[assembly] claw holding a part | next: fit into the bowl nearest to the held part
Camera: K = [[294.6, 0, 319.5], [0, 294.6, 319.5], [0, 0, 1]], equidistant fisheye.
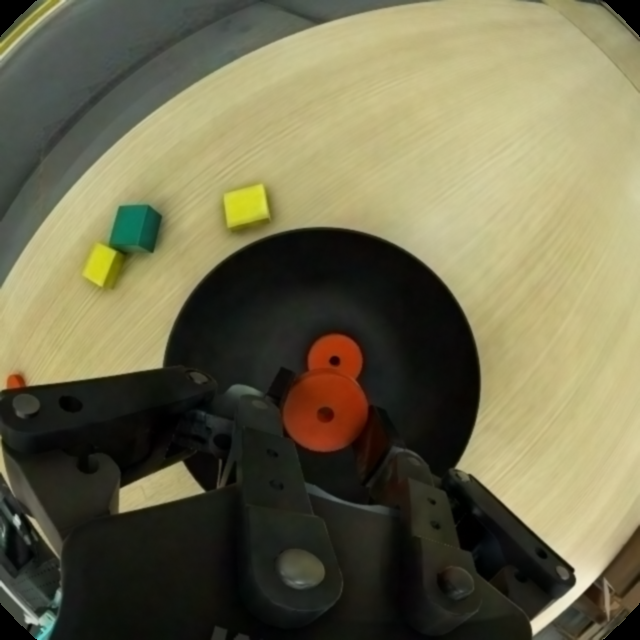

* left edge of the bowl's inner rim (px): (163, 392)
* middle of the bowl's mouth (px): (322, 399)
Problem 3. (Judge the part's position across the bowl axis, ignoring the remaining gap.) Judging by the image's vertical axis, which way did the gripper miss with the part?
Down
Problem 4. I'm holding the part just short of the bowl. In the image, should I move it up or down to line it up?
up
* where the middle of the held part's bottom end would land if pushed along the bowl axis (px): (324, 402)
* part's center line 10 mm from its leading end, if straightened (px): (325, 411)
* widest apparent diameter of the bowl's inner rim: 314 px
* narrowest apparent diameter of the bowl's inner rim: 306 px
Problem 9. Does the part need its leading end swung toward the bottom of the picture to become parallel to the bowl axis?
yes
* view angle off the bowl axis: 12 degrees
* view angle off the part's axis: 21 degrees
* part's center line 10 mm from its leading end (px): (325, 414)
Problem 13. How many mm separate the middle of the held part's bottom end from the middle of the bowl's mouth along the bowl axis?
Unclear when looking along the axis: roughly 3 to 19 mm. A look from the side would settle it.
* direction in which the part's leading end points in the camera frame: [-0.02, -0.06, 1.00]
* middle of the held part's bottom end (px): (324, 406)
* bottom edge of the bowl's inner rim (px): (322, 538)
